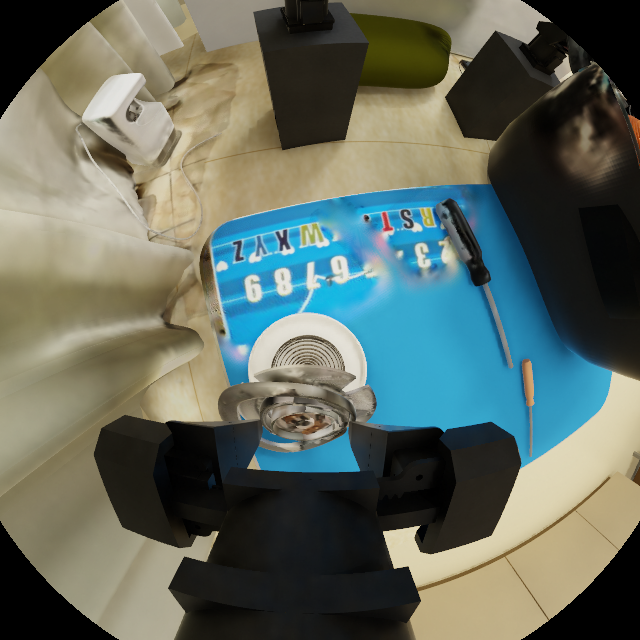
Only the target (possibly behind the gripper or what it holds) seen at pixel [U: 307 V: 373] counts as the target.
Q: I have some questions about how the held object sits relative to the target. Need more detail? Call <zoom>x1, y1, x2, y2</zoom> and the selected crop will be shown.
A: <zoom>190, 310, 430, 550</zoom>
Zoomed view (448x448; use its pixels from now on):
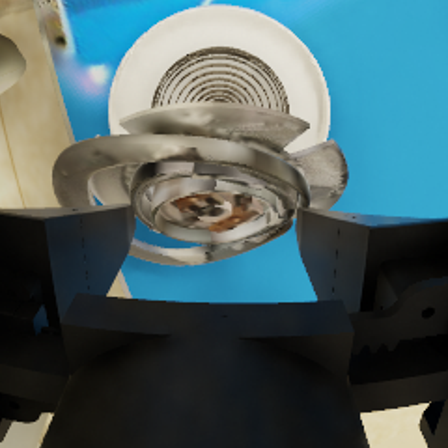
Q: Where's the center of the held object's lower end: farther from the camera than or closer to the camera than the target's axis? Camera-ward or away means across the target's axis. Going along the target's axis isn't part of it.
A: farther
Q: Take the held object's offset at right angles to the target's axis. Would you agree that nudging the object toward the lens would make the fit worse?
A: No
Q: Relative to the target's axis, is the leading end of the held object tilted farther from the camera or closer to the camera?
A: closer
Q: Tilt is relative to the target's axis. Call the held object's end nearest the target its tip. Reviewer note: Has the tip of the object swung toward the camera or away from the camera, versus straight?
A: The tip has swung 34.4° toward the camera.
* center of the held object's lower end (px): (215, 184)
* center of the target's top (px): (218, 119)
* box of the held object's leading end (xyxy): [84, 101, 347, 236]
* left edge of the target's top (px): (107, 112)
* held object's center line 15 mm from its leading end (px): (214, 219)
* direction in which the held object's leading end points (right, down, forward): [-0.01, -0.65, 0.76]
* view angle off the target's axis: 18.0°
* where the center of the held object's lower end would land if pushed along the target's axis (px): (217, 138)
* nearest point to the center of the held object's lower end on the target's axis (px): (217, 161)
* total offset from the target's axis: 10 mm
